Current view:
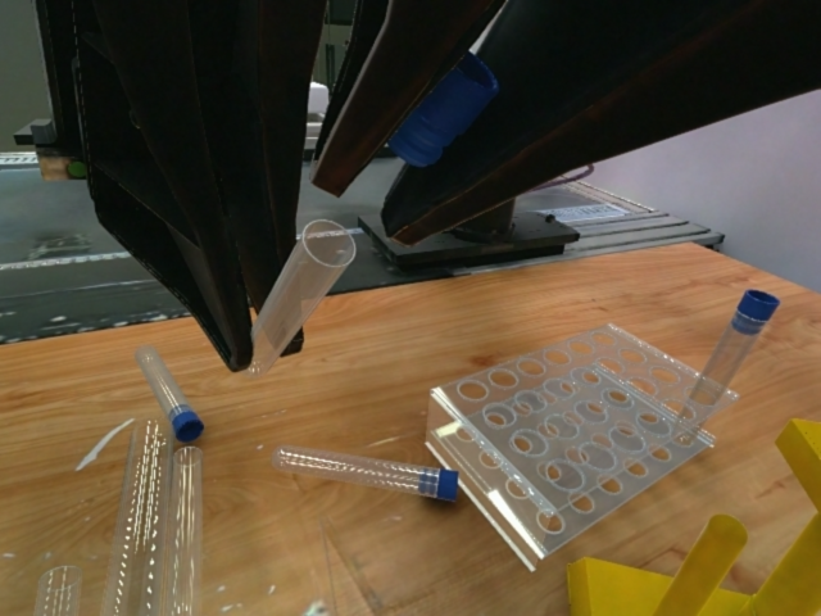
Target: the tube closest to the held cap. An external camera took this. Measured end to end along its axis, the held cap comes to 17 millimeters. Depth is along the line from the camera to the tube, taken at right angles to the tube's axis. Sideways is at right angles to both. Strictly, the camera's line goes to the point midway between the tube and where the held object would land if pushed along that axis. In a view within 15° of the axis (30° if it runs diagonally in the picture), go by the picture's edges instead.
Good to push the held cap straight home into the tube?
No. Tilt the held cap's rear end 10 degrees to the near side, pivoting on its leading end. Shift the held cap 2 mm left and 3 mm to the near side. Then push it straight in.
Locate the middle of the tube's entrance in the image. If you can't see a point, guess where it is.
(329, 242)
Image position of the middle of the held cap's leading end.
(406, 147)
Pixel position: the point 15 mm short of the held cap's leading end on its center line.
(460, 72)
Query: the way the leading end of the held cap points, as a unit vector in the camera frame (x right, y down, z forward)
[-0.55, 0.55, 0.63]
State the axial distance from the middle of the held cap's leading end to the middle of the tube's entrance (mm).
29 mm
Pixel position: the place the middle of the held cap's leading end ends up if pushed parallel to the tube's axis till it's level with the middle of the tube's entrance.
(343, 239)
